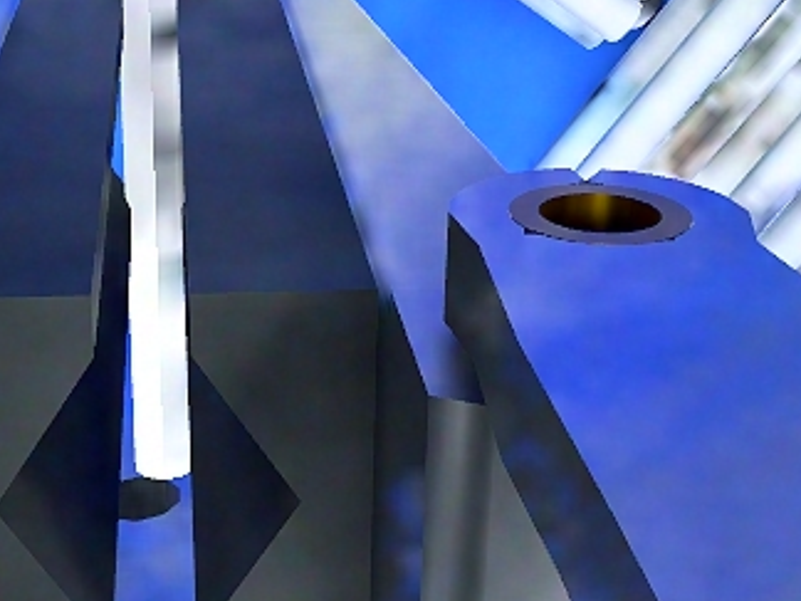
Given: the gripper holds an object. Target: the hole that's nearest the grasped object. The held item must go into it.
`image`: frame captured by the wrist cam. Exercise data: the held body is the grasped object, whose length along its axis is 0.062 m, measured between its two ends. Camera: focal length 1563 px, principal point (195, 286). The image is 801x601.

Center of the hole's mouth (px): (138, 498)
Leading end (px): (164, 465)
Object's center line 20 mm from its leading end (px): (156, 241)
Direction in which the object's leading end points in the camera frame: [0.02, 0.93, 0.37]
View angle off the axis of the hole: 59°
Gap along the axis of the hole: 3.2 mm
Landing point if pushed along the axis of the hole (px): (168, 497)
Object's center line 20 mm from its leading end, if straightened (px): (138, 245)
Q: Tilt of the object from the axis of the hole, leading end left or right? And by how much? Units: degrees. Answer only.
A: 4° left
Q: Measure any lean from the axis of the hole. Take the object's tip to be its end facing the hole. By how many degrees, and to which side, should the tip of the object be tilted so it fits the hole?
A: 4° to the right
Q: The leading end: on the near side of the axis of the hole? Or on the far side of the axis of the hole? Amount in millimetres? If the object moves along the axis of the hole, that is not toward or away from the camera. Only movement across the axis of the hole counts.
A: 0.5 mm to the near side
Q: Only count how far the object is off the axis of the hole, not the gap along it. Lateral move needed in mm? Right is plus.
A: -2.5 mm
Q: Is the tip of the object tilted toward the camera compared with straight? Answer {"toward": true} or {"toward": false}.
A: {"toward": true}
